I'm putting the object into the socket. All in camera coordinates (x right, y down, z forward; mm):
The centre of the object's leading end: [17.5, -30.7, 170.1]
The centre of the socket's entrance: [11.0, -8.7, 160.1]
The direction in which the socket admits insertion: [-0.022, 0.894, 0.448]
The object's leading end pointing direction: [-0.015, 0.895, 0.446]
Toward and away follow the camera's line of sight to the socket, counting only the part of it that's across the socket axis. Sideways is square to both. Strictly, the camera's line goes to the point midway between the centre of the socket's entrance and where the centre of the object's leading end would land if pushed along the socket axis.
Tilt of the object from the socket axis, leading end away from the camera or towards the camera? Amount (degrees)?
0 degrees
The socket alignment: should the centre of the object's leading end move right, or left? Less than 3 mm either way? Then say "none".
left
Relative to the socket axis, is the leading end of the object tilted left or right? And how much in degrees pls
0 degrees
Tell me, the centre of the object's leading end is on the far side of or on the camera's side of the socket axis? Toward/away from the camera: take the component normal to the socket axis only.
far side
